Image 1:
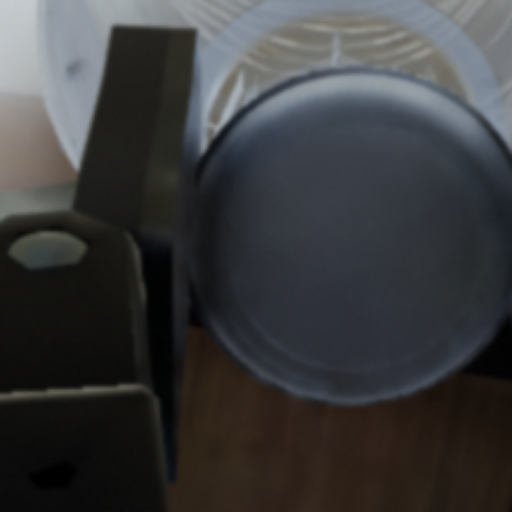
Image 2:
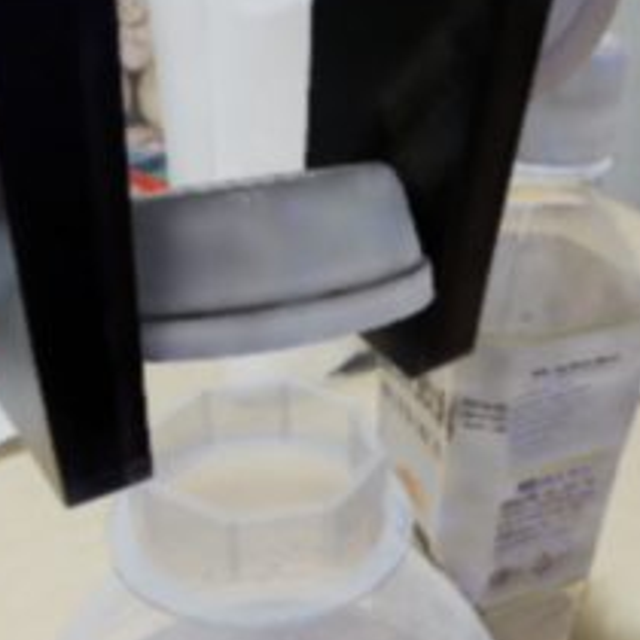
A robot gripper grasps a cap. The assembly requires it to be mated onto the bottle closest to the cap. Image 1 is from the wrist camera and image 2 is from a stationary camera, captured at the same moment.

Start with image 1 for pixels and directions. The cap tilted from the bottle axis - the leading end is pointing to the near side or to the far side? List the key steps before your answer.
Leading end at x=357, y=231
10 mm back along its center line: x=359, y=240
If it were straight, that would be at x=360, y=276
The difference has a component of 33.8 px to the near side
At about 11.54 px/mm, that's 33.8 / 11.54 = 2.9 mm
Its back end leans asin(2.9 / 10) = 17° that way, so its leading end points to the far side
=> Far side
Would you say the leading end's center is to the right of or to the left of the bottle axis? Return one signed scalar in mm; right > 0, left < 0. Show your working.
Leading end at x=357, y=231, bottle at x=337, y=181
Gap along the axis ≈ 11.8 mm
Pushed straight on, it lands at x=354, y=182
Its miss has a component of 16.7 px right
Scale that way ≈ 11.08 px/mm
Offset = 16.7 / 11.08 = 1.5 mm
=> 1.5
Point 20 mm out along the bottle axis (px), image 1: x=341, y=266
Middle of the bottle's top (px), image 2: x=261, y=439
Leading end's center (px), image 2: x=270, y=323
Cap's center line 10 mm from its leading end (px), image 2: x=246, y=205
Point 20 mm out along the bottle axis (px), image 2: x=250, y=235
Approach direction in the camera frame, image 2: [-0.05, 0.80, 0.59]
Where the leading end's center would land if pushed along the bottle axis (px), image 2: x=275, y=435
